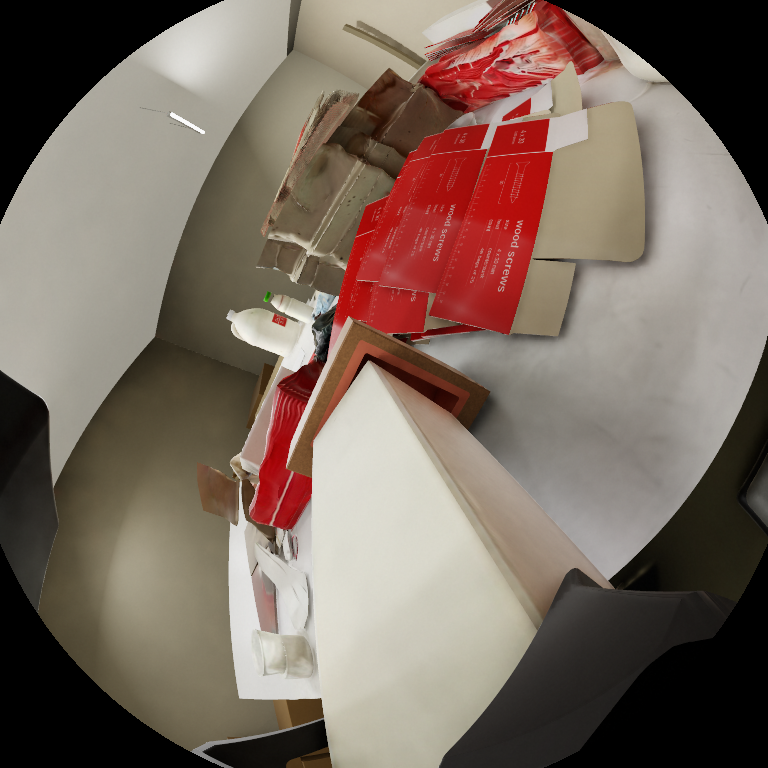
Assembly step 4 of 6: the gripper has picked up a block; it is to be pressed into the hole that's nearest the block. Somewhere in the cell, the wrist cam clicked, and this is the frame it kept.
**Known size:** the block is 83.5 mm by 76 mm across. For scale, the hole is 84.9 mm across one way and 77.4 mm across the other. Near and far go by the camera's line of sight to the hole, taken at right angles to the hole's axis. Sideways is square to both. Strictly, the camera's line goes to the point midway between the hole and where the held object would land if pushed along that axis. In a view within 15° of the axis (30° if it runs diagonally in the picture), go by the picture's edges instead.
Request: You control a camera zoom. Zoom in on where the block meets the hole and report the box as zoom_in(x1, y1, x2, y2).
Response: zoom_in(140, 230, 580, 670)
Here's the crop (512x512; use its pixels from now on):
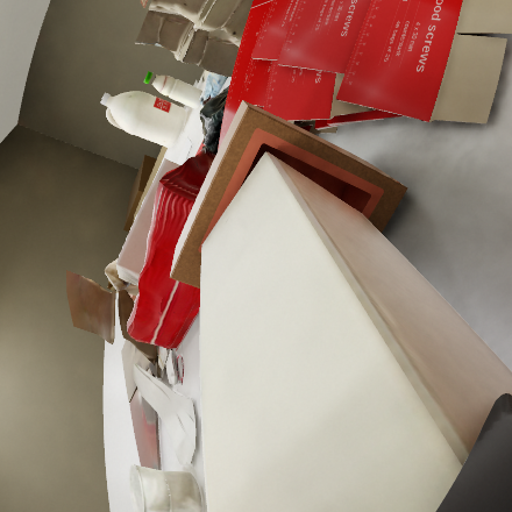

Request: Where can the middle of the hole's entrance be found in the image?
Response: (293, 221)

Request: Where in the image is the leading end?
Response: (284, 230)

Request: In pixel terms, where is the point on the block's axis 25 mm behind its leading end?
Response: (293, 249)

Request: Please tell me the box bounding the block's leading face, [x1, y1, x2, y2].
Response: [201, 150, 363, 293]

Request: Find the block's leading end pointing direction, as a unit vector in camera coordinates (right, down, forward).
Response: [-0.20, -0.31, 0.93]

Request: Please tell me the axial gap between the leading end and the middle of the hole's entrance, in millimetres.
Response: 1

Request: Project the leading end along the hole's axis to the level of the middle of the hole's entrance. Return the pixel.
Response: (284, 230)

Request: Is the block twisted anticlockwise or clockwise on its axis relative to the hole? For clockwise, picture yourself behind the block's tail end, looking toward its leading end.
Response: clockwise

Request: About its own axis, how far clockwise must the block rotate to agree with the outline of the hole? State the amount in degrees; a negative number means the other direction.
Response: -8

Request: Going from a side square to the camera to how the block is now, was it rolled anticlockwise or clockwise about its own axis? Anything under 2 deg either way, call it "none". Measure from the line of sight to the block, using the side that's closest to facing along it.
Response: anticlockwise

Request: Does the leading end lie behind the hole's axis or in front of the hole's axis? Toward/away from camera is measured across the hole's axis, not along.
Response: behind

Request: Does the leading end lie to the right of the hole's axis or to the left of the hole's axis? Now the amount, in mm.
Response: 8 mm left
